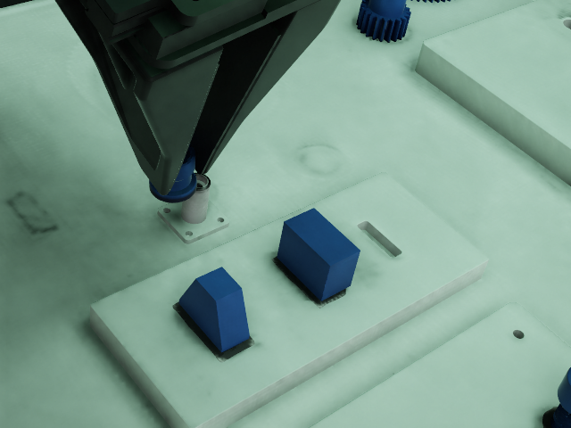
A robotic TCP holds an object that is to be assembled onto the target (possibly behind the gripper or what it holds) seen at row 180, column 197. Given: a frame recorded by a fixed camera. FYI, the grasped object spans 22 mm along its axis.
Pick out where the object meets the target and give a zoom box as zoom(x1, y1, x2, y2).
zoom(110, 120, 230, 240)
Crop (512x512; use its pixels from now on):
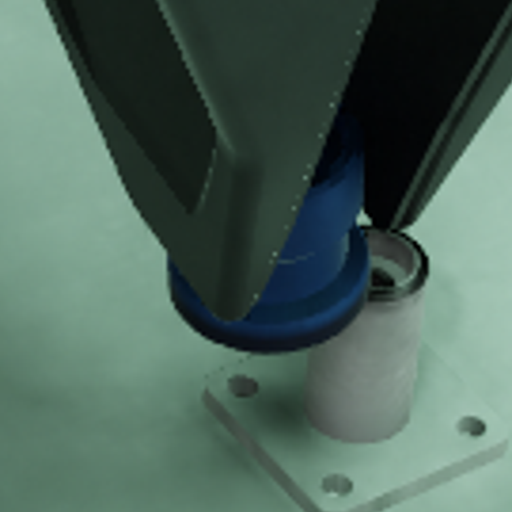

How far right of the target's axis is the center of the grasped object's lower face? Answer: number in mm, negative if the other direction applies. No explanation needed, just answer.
-7

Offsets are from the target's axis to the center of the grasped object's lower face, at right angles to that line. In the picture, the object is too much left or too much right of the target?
Too much left

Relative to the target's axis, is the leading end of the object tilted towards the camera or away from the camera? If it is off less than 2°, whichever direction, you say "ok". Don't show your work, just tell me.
Away

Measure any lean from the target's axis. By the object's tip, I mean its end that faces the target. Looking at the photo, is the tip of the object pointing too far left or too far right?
It's pointing too far right.

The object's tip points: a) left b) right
b

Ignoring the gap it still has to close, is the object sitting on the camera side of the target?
Yes
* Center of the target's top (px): [373, 258]
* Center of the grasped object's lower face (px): [269, 285]
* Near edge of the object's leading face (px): [261, 358]
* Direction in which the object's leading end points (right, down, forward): [-0.08, 0.68, 0.73]
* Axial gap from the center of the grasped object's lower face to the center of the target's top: 3 mm
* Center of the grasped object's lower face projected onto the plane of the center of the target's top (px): [266, 313]
